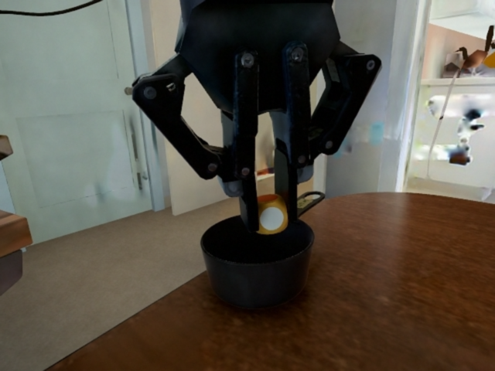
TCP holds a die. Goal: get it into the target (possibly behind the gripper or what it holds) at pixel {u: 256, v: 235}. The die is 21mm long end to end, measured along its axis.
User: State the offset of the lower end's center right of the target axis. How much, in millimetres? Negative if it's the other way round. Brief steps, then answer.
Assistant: Lower end at (270, 228), target at (256, 235)
Gap along the axis ≈ 14.2 mm
Pushed straight in, it lands at (270, 247)
Its miss has a component of 13.5 px right
Scale that way ≈ 1.41 px/mm
Offset = 13.5 / 1.41 = 9.6 mm
=> 9.6
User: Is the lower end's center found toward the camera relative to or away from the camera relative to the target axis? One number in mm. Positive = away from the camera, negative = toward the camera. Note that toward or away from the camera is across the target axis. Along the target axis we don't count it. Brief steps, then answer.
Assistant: Lower end at (270, 228), target at (256, 235)
Gap along the axis ≈ 14.2 mm
Pushed straight in, it lands at (270, 247)
Its miss has a component of 12.4 px toward the camera
Scale that way ≈ 0.67 px/mm
Offset = 12.4 / 0.67 = 18.5 mm
=> -18.5
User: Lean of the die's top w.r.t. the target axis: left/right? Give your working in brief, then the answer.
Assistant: Lower end at (270, 228)
20 mm back along its center line: (266, 200)
If it were straight, that would be at (270, 200)
The difference has a component of 3.4 px left
At about 1.54 px/mm, that's 3.4 / 1.54 = 2.2 mm
Its top leans asin(2.2 / 20) = 6° that way, so its lower end points right
=> Left
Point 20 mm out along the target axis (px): (256, 210)
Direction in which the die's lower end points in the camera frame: [0.14, 0.96, 0.24]
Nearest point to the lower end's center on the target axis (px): (256, 217)
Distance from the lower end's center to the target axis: 20.9 mm
